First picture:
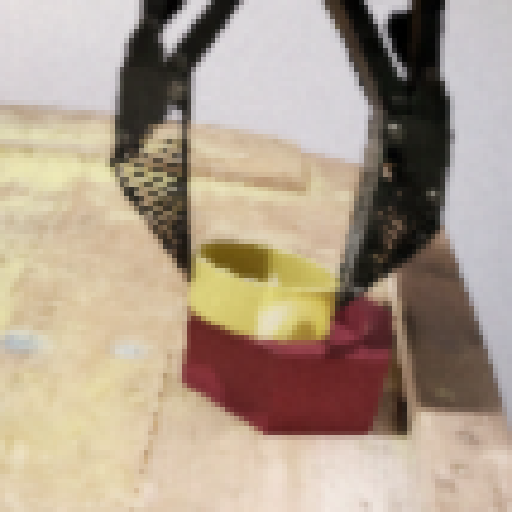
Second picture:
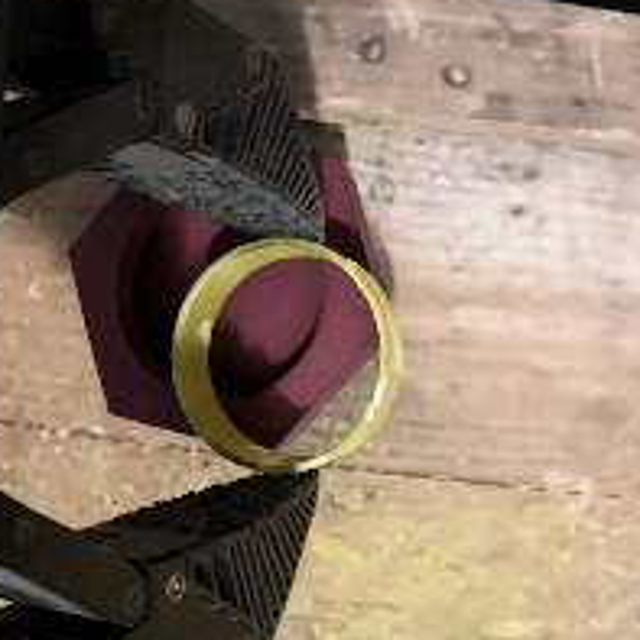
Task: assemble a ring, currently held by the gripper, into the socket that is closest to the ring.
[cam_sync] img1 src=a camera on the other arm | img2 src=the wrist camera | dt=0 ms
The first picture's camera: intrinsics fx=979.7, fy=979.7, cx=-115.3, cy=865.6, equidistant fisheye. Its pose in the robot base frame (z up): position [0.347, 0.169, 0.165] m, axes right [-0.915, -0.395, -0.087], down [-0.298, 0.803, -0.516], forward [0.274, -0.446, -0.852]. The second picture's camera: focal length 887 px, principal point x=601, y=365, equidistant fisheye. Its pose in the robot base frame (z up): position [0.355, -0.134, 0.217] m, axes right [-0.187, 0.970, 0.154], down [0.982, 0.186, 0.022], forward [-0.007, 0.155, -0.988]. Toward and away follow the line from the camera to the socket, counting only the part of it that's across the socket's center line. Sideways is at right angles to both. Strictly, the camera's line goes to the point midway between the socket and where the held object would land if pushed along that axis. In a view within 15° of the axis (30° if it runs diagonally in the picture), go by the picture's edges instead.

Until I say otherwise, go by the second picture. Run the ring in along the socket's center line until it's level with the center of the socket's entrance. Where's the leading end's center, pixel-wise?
x=302, y=355

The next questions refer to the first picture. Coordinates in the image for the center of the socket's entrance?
x=297, y=307

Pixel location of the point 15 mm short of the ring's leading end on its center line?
x=264, y=277

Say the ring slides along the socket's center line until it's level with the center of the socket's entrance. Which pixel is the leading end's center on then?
x=257, y=325

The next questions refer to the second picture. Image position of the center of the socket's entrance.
x=217, y=286

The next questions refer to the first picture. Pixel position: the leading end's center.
x=258, y=314

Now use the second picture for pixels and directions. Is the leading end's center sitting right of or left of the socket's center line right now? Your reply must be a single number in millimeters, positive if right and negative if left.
22.0

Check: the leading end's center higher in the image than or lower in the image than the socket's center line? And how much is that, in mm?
17.3 mm lower

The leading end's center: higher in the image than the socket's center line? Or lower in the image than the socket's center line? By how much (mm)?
17.3 mm lower

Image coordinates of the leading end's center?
x=299, y=355

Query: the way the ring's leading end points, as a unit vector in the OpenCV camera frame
[-0.08, 0.00, 1.00]

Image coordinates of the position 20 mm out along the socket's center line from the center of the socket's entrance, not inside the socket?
x=194, y=280

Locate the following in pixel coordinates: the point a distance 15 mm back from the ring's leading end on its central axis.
x=282, y=355

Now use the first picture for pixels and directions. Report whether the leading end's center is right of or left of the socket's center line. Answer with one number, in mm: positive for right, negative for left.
-13.5

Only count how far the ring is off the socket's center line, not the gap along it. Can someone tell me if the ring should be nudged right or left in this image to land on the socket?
It should be nudged right.
